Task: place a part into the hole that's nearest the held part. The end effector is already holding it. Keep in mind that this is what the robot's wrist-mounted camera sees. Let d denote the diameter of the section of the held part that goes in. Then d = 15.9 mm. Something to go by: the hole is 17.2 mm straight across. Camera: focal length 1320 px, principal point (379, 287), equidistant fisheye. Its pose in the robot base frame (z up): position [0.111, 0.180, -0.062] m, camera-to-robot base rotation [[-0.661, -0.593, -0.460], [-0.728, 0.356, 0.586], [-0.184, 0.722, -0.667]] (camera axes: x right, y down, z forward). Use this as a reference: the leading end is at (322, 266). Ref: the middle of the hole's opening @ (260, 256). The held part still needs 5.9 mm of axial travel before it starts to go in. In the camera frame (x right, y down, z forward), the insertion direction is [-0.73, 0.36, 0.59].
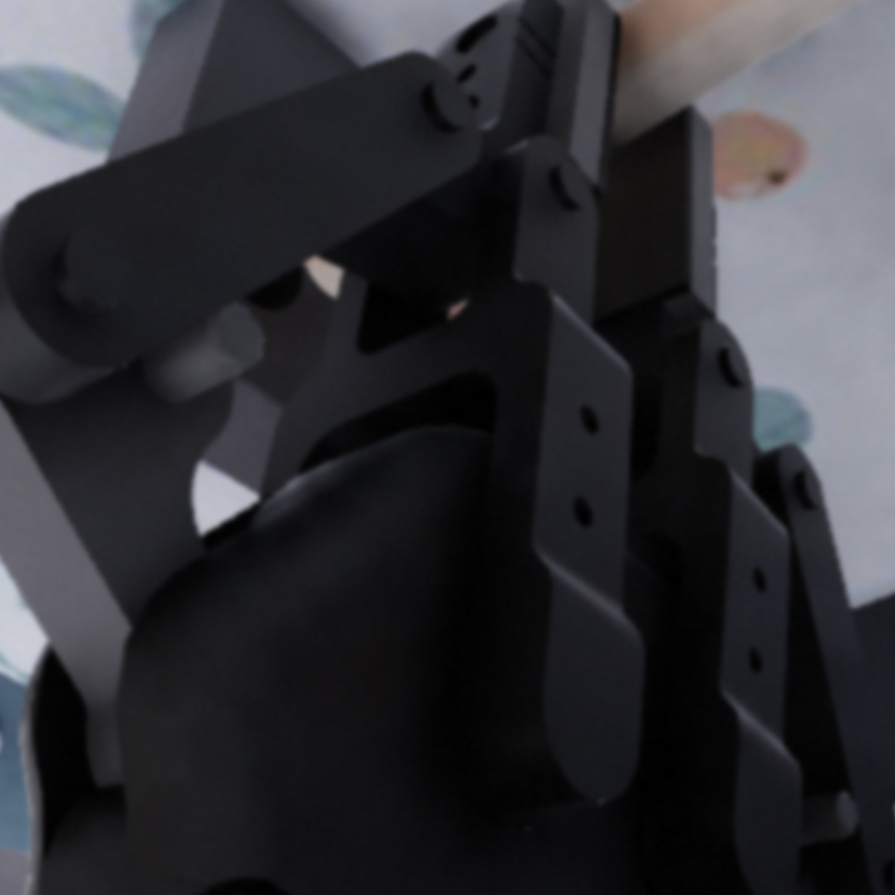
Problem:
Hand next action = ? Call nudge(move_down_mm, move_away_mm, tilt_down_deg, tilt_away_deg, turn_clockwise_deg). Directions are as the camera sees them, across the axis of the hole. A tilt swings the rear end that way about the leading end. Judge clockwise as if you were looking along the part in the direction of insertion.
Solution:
nudge(-5.6, -4.4, 4, -6, 0)
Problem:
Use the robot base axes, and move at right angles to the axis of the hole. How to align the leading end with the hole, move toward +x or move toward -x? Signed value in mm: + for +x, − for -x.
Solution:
+7.1
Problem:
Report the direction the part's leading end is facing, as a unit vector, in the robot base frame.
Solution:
[0.00, 0.99, 0.13]
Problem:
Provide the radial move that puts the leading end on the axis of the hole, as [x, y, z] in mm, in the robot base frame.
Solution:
[7.1, 0.0, 0.9]
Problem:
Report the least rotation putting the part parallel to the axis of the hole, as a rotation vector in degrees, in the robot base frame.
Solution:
[-8, 0, 0]
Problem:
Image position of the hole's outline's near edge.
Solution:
(225, 274)
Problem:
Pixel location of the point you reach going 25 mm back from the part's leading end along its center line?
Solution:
(453, 183)
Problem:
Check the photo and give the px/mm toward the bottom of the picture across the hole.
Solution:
6.8
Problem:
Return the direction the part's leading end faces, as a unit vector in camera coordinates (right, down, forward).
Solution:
[-0.74, 0.45, 0.49]
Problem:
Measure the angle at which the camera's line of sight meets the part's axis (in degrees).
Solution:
59
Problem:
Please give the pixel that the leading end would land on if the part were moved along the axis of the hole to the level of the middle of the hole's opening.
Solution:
(294, 280)
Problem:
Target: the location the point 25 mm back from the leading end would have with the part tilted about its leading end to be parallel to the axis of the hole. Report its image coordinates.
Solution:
(451, 199)
